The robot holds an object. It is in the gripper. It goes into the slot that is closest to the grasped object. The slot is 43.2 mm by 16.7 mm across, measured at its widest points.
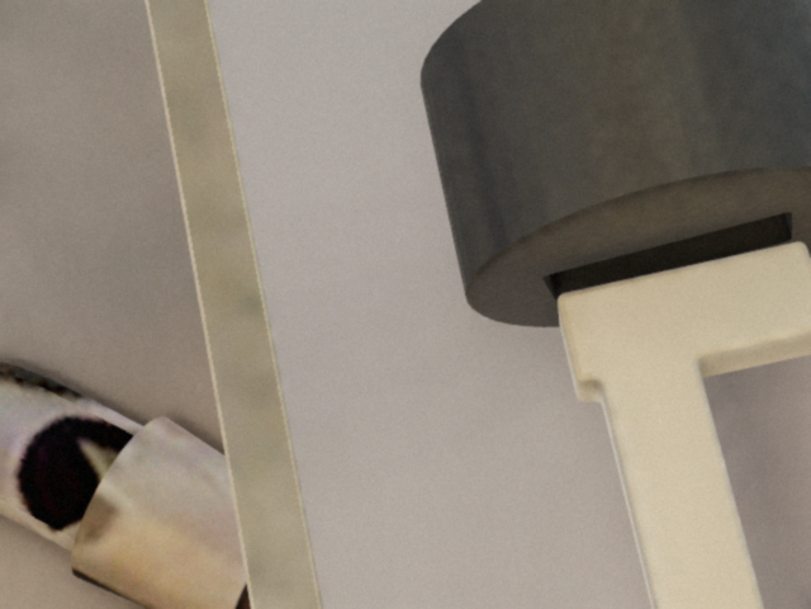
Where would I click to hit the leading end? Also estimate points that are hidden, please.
[677, 280]
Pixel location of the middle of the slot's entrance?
[668, 258]
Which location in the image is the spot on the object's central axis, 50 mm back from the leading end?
[753, 567]
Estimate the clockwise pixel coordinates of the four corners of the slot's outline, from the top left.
[541, 276], [792, 210], [791, 240], [555, 301]
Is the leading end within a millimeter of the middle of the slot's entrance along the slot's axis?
No
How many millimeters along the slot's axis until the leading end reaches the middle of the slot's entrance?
5.0 mm
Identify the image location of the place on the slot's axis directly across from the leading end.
[675, 284]
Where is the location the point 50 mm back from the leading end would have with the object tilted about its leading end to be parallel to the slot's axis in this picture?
[752, 568]
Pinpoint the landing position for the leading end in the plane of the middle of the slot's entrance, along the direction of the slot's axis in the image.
[670, 254]
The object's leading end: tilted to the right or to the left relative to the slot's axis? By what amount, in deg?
0°
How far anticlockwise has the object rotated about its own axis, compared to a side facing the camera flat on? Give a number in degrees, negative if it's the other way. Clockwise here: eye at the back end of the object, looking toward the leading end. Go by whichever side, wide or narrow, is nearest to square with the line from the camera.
-7
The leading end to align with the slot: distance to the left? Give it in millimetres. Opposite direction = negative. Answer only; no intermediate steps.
0.5
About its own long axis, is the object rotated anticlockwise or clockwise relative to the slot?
Clockwise
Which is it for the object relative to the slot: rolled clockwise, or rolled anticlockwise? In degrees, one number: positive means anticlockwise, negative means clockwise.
-7
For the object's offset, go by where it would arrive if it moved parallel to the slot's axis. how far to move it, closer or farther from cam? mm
farther, 2.0 mm
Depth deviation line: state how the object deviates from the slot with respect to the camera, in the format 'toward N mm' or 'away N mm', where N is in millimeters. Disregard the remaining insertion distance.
toward 2.0 mm
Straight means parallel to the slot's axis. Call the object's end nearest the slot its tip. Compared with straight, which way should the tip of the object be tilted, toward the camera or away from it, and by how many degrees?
Toward the camera, 2°
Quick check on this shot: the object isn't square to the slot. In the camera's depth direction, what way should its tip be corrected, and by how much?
Toward the camera, 2°
